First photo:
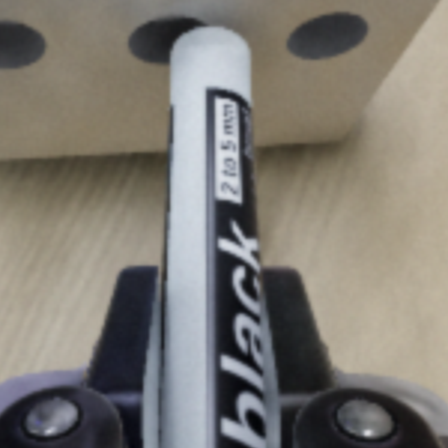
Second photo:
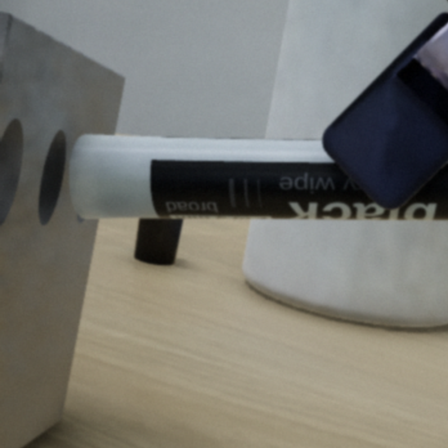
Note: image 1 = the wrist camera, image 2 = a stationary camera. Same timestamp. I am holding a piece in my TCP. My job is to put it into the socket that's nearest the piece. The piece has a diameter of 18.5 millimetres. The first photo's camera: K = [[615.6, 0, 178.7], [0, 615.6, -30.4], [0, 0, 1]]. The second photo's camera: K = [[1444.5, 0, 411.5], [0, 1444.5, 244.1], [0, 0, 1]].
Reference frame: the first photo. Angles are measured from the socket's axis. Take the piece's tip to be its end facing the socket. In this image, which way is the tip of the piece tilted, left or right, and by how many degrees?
Right, 7 degrees
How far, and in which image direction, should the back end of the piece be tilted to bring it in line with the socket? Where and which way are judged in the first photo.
7° to the right
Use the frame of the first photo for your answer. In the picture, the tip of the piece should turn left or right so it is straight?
left
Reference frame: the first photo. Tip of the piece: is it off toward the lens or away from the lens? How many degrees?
Away from the lens, 12°
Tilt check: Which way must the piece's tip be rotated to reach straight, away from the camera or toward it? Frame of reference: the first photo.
The tip must be rotated 12° toward the camera.
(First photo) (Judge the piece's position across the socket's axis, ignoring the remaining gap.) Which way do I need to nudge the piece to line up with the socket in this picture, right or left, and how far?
Left, 9.0 mm
